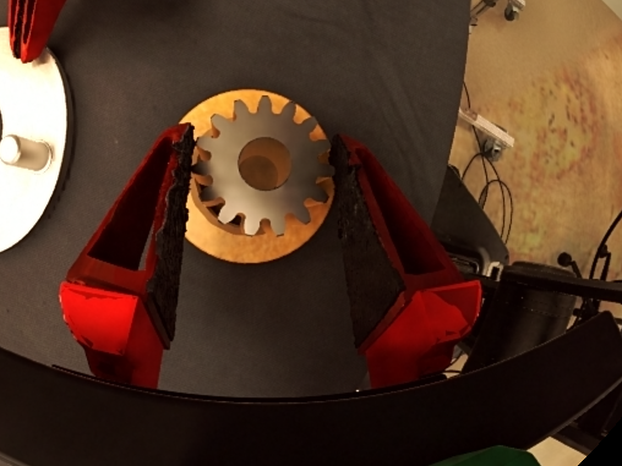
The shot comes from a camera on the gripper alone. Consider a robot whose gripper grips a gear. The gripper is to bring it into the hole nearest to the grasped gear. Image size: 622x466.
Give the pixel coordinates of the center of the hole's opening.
(248, 174)
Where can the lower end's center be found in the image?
(257, 176)
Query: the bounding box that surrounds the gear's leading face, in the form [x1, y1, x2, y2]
[198, 120, 314, 234]
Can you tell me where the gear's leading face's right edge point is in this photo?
(314, 175)
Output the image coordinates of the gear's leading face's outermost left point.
(198, 175)
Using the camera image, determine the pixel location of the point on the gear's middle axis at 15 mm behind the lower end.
(261, 169)
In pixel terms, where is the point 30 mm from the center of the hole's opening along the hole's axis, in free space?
(249, 167)
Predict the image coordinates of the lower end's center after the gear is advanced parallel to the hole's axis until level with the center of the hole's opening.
(256, 178)
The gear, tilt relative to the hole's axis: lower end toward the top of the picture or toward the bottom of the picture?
Down
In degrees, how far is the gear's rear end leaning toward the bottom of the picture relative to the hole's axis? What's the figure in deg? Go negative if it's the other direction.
-4
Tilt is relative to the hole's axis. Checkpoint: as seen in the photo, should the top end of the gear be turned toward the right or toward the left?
left
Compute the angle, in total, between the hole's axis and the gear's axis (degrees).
6
